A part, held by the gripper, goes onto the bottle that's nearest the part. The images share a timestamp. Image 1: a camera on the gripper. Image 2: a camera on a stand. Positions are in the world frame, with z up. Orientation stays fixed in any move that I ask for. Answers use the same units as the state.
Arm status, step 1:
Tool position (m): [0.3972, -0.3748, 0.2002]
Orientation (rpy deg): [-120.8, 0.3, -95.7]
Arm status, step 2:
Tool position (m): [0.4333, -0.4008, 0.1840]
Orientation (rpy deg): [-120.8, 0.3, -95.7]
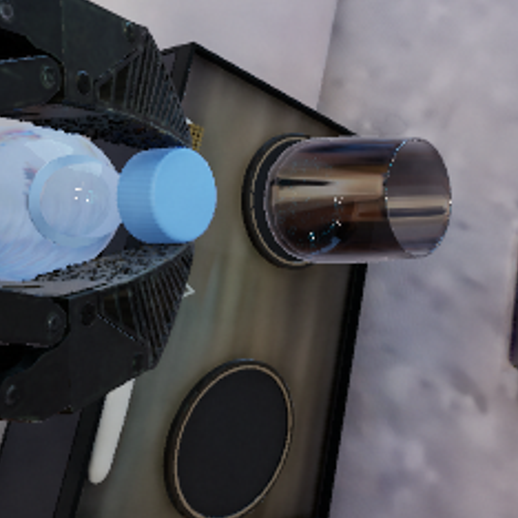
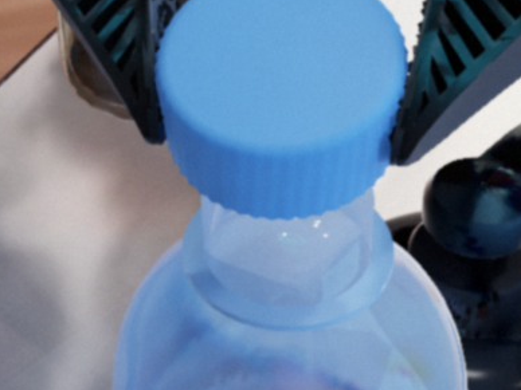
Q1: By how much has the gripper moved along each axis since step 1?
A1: [0.0361, -0.0260, -0.0162]
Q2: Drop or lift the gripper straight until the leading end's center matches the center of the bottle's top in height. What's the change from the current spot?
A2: [0.0000, 0.0000, -0.0216]
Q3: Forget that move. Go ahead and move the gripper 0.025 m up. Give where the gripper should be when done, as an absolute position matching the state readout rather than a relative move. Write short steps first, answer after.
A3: Now at [0.4333, -0.4008, 0.1840]
Move by [0.0000, 0.0000, 0.0250]
x: 0.4333 + 0.0000 = 0.4333
y: -0.4008 + 0.0000 = -0.4008
z: 0.1840 + 0.0250 = 0.2090
Answer: [0.4333, -0.4008, 0.2090]
